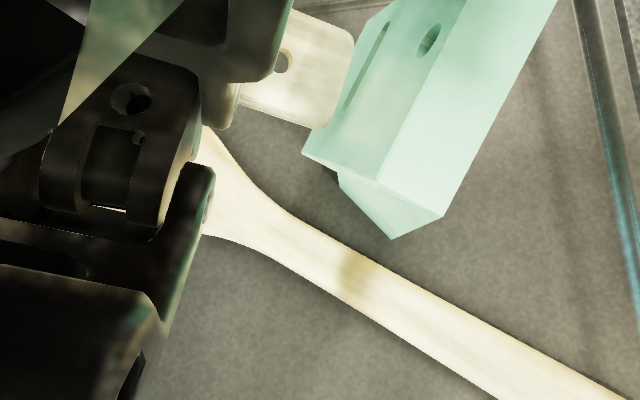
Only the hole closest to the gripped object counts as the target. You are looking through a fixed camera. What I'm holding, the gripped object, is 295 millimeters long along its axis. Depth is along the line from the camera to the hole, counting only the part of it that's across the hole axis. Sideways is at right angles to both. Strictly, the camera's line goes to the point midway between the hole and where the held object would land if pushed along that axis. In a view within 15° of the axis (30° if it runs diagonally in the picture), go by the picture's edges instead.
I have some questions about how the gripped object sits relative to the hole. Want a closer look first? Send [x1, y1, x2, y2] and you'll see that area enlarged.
[250, 0, 500, 250]
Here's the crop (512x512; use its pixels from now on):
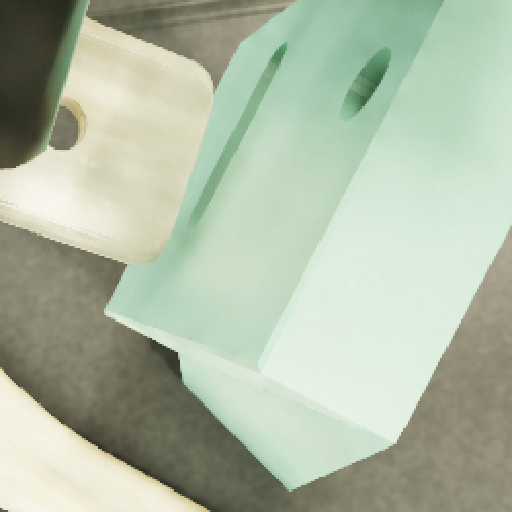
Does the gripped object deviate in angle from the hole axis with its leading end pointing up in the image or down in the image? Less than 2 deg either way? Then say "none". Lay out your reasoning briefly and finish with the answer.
Leading end at (186, 173)
10 mm back along its center line: (116, 147)
If it were straight, that would be at (119, 135)
The difference has a component of 11.8 px down in the image
At about 8.06 px/mm, that's 11.8 / 8.06 = 1.5 mm
Its back end leans asin(1.5 / 10) = 9° that way, so its leading end points up in the image
So: Up
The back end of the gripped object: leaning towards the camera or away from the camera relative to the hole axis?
Towards
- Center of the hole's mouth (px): (235, 138)
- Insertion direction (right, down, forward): [0.87, 0.43, 0.25]
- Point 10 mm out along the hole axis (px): (170, 99)
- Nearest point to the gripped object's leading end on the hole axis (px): (210, 123)
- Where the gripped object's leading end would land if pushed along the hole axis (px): (211, 188)
